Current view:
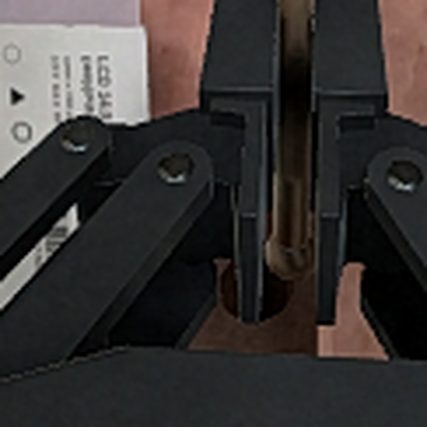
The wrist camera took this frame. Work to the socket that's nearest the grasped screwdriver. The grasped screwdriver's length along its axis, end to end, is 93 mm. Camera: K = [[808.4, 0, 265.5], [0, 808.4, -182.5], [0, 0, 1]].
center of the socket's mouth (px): (255, 285)
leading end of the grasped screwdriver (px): (292, 258)
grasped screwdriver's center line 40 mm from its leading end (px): (294, 42)
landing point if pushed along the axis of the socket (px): (295, 285)
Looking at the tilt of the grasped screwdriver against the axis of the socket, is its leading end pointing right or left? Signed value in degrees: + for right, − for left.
-4
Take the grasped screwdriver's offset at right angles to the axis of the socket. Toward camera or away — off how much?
0.9 mm toward the camera.
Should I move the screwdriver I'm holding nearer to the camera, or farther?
I should move it farther.
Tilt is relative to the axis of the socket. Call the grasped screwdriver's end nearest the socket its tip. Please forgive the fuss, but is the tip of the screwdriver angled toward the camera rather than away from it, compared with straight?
No
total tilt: 5 degrees
